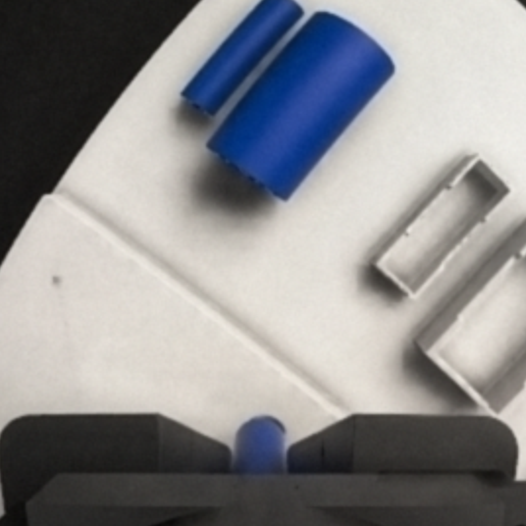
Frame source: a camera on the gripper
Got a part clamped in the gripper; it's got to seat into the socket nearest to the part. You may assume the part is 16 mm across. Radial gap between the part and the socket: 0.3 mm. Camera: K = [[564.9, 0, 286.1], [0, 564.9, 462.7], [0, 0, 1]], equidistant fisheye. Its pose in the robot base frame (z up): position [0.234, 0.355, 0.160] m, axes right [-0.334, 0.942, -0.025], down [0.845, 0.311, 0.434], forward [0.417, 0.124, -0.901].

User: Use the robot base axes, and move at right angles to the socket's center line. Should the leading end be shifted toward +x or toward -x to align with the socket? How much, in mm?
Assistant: +x, 10.6 mm
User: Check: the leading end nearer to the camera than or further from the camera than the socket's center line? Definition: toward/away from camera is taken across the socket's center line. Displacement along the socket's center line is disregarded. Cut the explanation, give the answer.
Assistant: Nearer
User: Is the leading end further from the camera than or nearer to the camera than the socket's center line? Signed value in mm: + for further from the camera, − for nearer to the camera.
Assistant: -11.0
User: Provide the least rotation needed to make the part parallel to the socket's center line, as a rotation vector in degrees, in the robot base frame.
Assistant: [3, 1, 0]
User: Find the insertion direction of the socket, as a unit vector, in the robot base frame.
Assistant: [0.00, 0.00, -1.00]
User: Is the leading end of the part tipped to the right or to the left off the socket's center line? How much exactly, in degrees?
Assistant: Left, 3.5°
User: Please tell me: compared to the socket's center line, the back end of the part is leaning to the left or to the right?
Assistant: Right
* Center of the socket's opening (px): (263, 436)
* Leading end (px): (259, 441)
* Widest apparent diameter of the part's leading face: 51 px
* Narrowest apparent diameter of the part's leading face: 46 px
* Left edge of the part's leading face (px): (234, 438)
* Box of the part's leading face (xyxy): [234, 418, 285, 464]
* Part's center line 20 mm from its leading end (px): (259, 470)
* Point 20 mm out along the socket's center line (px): (260, 459)
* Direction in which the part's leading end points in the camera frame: [-0.04, -0.43, 0.90]
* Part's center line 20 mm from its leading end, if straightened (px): (254, 470)
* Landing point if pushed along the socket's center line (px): (265, 408)
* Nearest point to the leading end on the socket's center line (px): (258, 473)
